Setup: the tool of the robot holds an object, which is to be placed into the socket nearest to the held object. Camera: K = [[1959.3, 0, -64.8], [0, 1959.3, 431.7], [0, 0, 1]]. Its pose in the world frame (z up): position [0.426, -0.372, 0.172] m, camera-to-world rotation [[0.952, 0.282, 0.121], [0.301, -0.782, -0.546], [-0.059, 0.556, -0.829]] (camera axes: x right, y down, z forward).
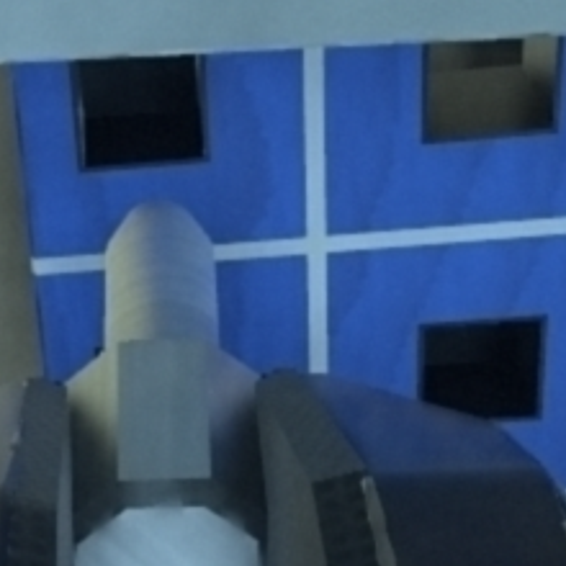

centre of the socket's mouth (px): (139, 107)
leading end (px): (158, 224)
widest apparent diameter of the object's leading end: 87 px
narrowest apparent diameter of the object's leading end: 66 px
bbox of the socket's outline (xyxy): [73, 44, 204, 168]
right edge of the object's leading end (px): (202, 222)
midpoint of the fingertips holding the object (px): (161, 415)
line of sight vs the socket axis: 24.5°
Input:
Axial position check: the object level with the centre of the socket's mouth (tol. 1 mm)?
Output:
no
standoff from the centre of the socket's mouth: 10.8 mm
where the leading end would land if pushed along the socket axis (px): (152, 146)
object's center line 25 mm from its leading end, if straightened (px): (176, 460)
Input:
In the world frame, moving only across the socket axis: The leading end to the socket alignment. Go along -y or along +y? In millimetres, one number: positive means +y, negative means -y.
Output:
+2.3
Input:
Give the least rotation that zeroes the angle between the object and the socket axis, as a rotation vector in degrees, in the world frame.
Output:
[-11, -3, 0]
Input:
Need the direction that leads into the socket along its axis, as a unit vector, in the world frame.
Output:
[0.00, 0.00, -1.00]
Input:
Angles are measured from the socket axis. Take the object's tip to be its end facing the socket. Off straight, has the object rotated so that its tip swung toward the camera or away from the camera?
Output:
Toward the camera
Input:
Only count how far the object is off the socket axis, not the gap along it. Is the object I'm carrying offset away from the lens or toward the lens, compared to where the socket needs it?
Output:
It's offset away from the lens.
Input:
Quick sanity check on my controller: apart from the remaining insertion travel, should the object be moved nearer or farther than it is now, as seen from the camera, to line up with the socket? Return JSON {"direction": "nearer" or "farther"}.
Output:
{"direction": "nearer"}
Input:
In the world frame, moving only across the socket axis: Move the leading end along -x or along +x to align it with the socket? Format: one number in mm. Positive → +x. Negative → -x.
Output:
-1.8
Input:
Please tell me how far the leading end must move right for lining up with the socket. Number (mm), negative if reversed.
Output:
-0.7
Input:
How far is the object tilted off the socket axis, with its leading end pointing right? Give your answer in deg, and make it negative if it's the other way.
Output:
+1.7
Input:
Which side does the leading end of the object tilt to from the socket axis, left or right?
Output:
right
